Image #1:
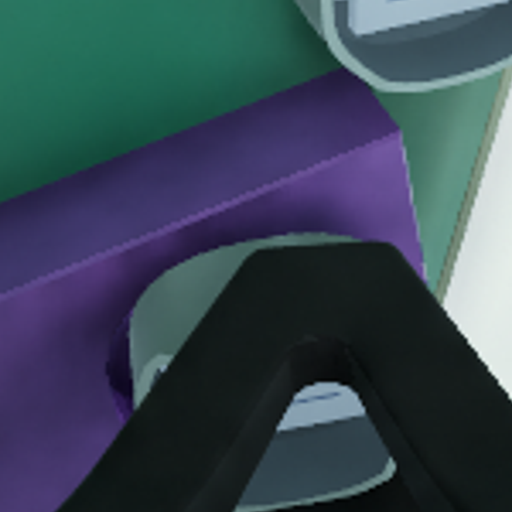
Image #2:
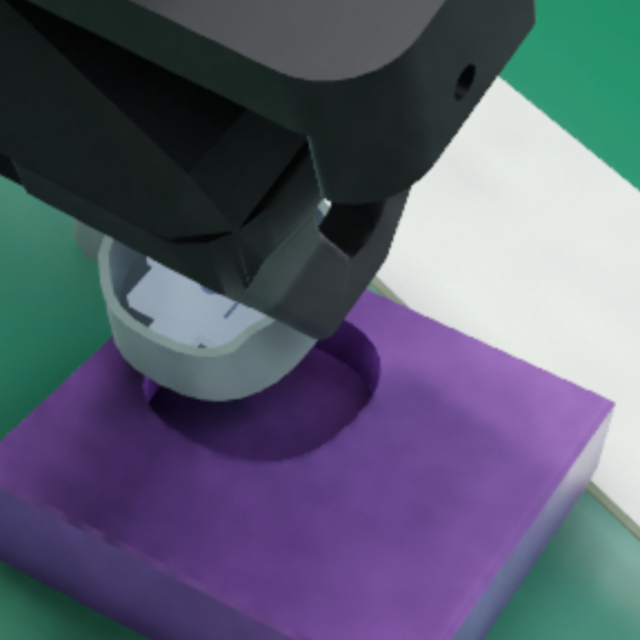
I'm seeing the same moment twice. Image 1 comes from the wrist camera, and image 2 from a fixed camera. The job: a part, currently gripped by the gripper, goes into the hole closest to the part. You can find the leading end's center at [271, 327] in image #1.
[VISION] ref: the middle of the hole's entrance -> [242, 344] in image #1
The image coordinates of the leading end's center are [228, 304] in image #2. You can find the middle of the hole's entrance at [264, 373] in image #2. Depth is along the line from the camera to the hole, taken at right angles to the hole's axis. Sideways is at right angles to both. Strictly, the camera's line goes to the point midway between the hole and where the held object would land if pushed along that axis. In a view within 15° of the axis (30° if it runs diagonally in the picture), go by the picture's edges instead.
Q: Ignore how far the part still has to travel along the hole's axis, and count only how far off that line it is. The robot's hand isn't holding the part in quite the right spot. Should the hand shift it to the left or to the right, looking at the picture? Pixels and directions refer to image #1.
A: It should shift it to the left.
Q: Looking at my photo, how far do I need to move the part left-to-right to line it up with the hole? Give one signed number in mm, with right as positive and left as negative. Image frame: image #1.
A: -3.4 mm
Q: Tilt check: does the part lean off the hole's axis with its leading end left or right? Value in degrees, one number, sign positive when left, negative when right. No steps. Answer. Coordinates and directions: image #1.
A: -14
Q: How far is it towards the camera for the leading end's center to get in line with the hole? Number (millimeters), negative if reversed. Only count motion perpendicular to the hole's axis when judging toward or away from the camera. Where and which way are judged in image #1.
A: -6.5
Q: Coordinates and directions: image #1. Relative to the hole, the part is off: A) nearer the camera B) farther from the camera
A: A
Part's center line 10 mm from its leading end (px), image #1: [285, 403]
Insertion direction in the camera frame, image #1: [-0.35, -0.41, 0.84]
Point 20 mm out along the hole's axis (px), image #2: [274, 246]
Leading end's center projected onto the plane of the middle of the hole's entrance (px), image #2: [226, 340]
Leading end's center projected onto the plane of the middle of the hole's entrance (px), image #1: [250, 290]
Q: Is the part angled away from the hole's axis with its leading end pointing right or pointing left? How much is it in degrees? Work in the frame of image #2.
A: Right, 7 degrees
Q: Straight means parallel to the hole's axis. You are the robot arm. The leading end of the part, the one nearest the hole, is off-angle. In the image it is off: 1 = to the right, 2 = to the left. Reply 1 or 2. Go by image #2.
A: 1
